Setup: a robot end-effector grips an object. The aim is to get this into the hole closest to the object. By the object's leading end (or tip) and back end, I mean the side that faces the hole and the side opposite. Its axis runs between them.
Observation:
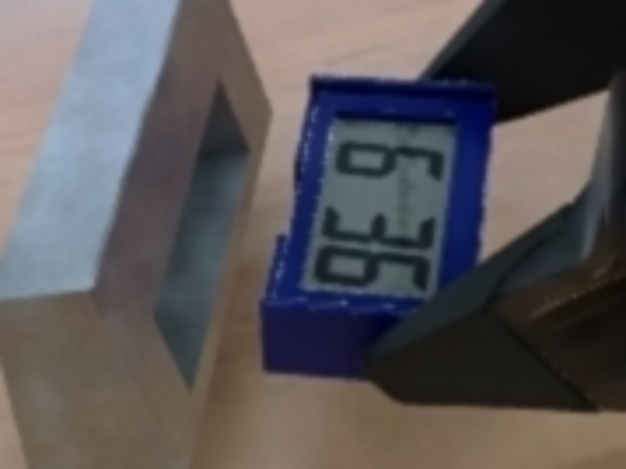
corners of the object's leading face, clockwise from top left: (309, 71), (311, 142), (261, 375), (256, 304)
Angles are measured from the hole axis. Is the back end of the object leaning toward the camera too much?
No
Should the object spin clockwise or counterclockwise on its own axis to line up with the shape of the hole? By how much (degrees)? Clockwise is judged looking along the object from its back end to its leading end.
counterclockwise, 1.0°
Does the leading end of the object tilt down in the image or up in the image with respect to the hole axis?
up
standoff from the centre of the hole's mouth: 16.0 mm
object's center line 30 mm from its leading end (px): (457, 228)
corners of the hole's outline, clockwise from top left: (219, 75), (250, 152), (191, 395), (152, 318)
